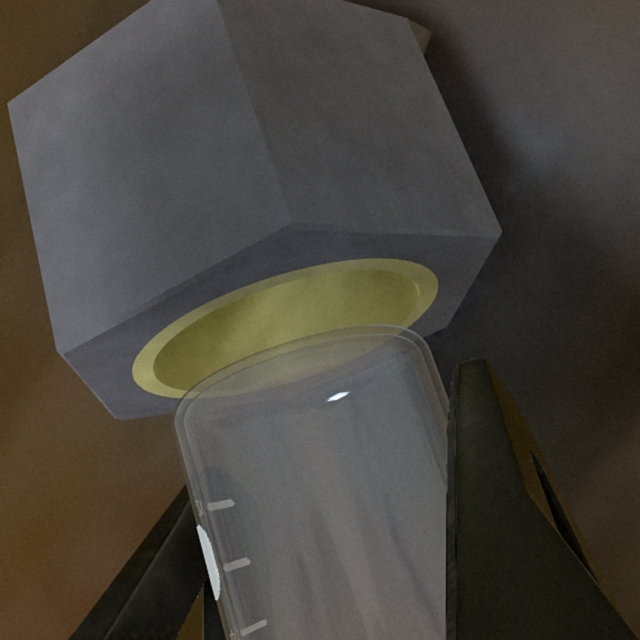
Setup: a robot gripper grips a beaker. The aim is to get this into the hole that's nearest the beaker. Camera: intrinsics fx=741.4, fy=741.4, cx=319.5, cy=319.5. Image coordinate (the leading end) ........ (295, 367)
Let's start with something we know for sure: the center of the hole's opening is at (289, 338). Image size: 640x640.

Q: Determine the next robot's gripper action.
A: Swing the beaker's tail end 4° toward the camera, pivoting on its leading end. Then guide it straight in.
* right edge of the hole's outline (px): (419, 296)
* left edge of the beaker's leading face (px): (176, 404)
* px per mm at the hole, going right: 6.3
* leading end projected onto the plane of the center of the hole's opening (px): (286, 338)
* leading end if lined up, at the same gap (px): (299, 366)
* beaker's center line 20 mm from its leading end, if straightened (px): (334, 490)
